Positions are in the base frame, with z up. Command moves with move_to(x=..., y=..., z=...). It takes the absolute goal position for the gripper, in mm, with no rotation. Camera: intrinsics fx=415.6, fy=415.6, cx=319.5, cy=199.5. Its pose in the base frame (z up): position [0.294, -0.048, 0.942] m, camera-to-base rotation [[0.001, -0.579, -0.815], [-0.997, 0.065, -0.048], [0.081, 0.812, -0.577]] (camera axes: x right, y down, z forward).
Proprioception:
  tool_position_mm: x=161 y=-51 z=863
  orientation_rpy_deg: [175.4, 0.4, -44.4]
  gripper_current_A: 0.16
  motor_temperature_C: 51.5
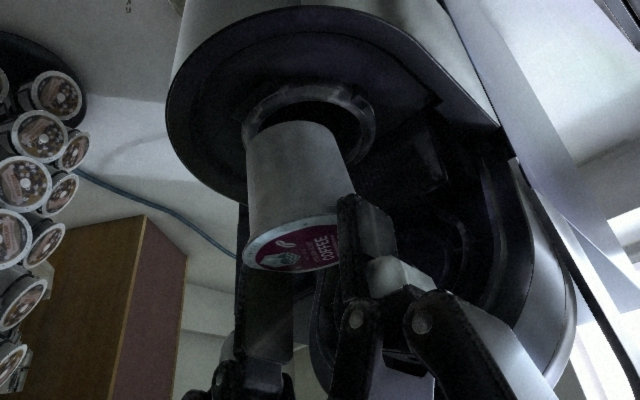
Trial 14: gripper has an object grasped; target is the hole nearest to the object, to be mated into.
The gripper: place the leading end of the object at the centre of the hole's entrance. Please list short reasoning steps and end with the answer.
Now at x=161 y=-51 z=863
Move by x=-3 y=-8 z=-5
x: 161 - 3 = 158
y: -51 - 8 = -59
z: 863 - 5 = 858
Answer: move_to(x=158, y=-59, z=858)
